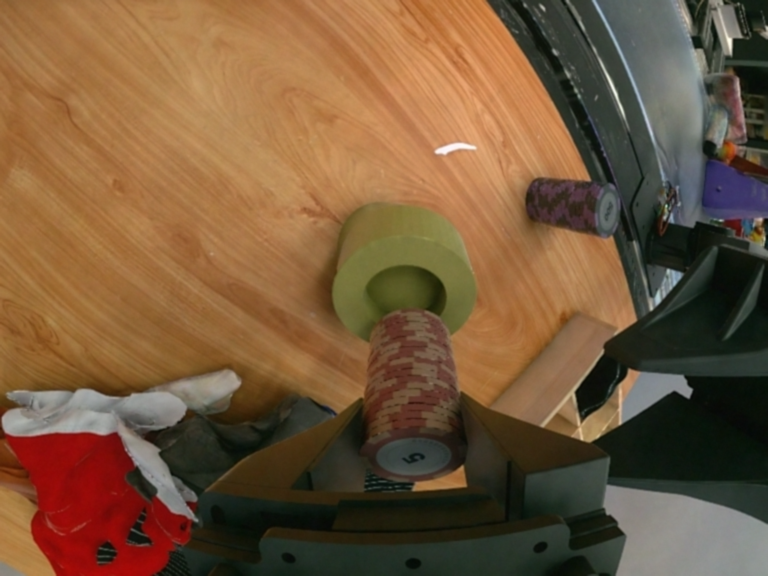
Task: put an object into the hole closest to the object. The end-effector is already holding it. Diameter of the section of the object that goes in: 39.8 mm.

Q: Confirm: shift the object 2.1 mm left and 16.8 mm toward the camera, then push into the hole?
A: Not yet. Swing the object's tail end 6° away from the camera, pivoting on its leading end. Then make that move, and push it straight in.
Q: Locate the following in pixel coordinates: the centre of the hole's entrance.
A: x=404, y=300
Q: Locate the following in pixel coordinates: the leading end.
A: x=410, y=340
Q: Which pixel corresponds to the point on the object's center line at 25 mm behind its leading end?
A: x=411, y=377
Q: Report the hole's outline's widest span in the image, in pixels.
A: 84
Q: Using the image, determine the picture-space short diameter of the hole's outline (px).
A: 66
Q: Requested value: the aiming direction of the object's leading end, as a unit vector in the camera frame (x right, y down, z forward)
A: [0.04, -0.52, 0.86]
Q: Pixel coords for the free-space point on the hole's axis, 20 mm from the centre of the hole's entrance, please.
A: x=405, y=329
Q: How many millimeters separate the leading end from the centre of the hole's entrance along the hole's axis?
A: 10.9 mm
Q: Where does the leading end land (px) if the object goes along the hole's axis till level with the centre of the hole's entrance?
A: x=409, y=325
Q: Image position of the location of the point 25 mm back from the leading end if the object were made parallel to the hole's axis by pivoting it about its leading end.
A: x=411, y=381
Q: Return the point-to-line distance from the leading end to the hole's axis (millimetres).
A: 16.9
